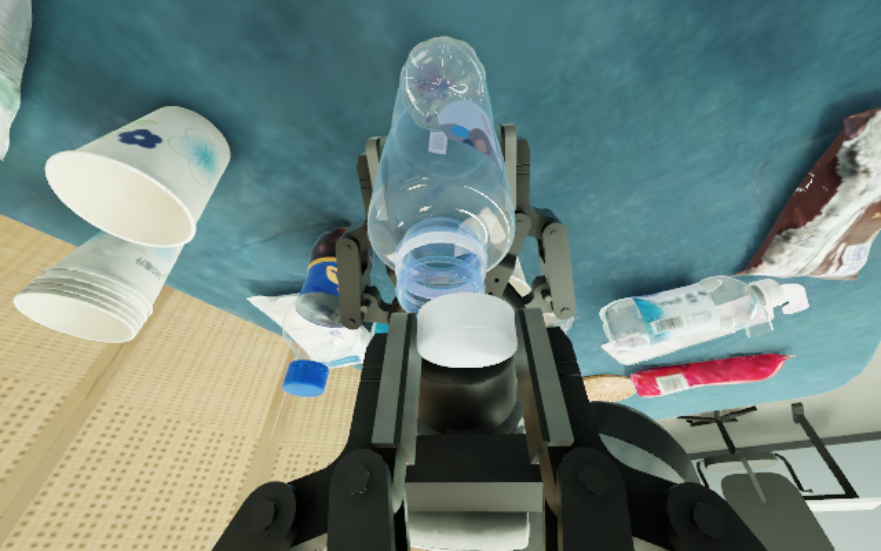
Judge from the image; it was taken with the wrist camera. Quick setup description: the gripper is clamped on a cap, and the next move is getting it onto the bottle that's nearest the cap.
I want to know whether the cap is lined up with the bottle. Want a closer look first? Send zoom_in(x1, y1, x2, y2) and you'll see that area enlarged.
zoom_in(360, 230, 570, 440)
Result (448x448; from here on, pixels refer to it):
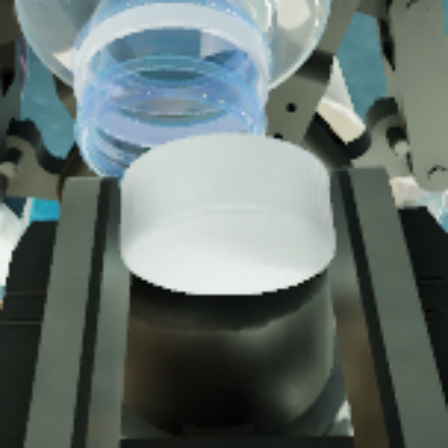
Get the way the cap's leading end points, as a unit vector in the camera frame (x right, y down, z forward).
[0.01, -0.82, 0.58]
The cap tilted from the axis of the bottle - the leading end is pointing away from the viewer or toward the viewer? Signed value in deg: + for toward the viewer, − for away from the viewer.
5
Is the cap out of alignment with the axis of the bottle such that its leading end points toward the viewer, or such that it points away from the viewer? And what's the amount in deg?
Toward, 5°
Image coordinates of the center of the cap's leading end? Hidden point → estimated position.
(224, 187)
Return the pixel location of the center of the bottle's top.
(170, 150)
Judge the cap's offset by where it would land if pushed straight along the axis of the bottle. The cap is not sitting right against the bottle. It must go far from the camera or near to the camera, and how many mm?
Near to the camera, by 6.1 mm.
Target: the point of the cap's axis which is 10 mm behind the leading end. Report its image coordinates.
(226, 248)
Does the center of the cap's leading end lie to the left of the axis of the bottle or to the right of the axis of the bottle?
Right
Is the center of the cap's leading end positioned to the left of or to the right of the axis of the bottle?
Right
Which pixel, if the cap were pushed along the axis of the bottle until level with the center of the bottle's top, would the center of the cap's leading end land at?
(223, 171)
